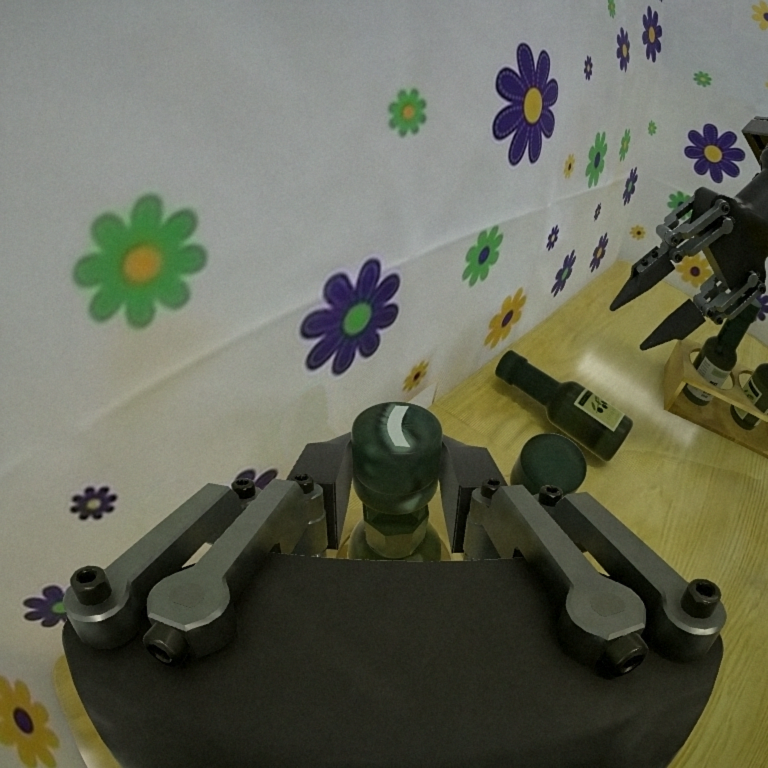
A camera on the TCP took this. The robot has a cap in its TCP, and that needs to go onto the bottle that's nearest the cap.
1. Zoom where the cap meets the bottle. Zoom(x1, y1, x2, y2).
zoom(310, 390, 500, 580)
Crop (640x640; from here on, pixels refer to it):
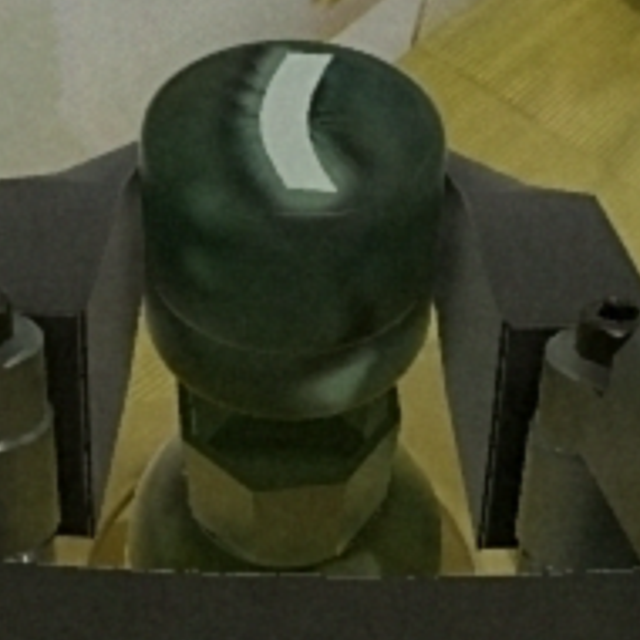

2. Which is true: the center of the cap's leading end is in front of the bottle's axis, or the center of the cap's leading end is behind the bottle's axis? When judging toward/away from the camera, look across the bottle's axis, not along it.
behind

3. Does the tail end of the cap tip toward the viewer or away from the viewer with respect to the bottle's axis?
away

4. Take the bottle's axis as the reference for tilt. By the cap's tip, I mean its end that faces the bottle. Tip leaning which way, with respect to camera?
Toward the camera.

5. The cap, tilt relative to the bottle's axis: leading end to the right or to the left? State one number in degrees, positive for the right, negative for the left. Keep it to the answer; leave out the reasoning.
-1
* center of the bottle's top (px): [286, 387]
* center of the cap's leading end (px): [286, 320]
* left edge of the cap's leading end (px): [148, 316]
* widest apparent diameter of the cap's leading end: 277 px
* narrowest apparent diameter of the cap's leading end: 197 px
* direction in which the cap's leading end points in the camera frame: [-0.01, 0.86, 0.51]
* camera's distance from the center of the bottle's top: 14.8 cm
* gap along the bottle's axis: 4.4 mm
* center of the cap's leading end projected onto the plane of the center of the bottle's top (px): [286, 338]
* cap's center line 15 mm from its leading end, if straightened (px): [287, 249]
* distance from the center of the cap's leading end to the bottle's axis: 6.3 mm
